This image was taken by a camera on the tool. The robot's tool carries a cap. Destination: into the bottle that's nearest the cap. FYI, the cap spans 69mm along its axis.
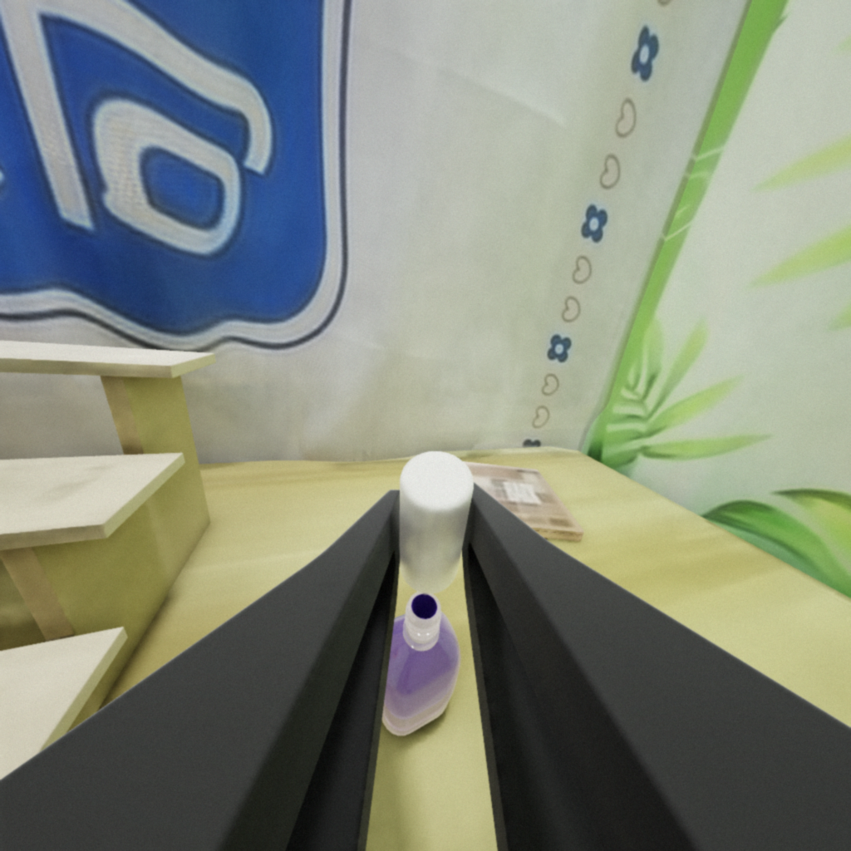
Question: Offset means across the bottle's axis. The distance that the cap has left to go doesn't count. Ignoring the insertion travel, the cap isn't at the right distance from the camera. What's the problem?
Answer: It's too far from the camera.

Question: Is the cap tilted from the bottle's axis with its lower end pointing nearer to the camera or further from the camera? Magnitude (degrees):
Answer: 24° further

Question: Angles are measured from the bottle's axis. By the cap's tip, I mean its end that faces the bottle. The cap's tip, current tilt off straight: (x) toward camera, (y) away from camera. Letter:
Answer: y

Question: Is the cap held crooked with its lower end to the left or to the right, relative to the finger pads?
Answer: Left
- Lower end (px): (425, 590)
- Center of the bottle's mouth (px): (424, 605)
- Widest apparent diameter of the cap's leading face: 12 px
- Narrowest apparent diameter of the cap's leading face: 11 px
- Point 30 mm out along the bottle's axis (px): (433, 538)
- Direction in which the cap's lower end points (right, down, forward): [-0.03, 0.73, 0.68]
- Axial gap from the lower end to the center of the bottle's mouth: 3.6 mm
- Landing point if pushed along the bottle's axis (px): (424, 597)
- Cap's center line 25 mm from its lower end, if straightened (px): (433, 535)
